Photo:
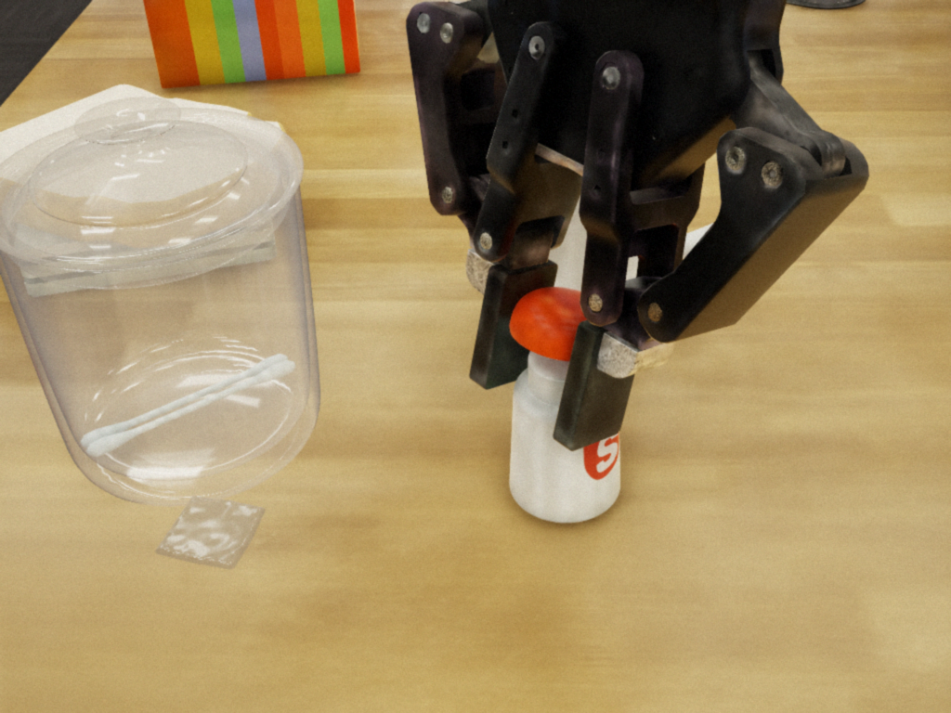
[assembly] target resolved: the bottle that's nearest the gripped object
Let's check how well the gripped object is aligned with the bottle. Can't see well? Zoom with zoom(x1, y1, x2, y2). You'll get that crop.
zoom(470, 260, 620, 410)
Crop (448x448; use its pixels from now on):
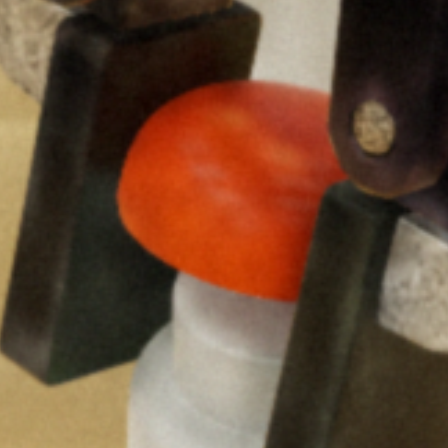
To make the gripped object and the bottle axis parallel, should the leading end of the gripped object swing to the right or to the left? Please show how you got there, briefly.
Leading end at (271, 229)
10 mm back along its center line: (290, 135)
If it were straight, that would be at (272, 142)
The difference has a component of 18.9 px to the right
At about 10.77 px/mm, that's 18.9 / 10.77 = 1.8 mm
Its back end leans asin(1.8 / 10) = 10° that way, so its leading end points to the left
=> right
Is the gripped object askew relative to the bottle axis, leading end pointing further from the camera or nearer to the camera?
nearer
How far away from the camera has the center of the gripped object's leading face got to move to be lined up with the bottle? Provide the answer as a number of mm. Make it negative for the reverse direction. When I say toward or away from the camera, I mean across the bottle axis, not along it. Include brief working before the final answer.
Leading end at (271, 229), bottle at (287, 288)
Gap along the axis ≈ 8.3 mm
Pushed straight on, it lands at (270, 299)
Its miss has a component of 11.6 px nearer to the camera
Scale that way ≈ 6.27 px/mm
Offset = 11.6 / 6.27 = 1.9 mm
=> 1.9
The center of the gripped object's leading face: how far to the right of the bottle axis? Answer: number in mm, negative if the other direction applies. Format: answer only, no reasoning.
-1.6
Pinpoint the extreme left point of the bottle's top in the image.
(171, 287)
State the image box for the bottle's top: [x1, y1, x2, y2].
[172, 220, 402, 358]
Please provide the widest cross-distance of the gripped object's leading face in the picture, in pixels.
314
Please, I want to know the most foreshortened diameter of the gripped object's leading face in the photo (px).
139
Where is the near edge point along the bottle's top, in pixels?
(286, 359)
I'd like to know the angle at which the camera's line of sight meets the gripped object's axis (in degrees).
64
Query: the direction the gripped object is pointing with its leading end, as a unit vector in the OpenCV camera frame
[-0.15, 0.87, 0.47]
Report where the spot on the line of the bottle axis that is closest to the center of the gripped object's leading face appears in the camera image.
(287, 218)
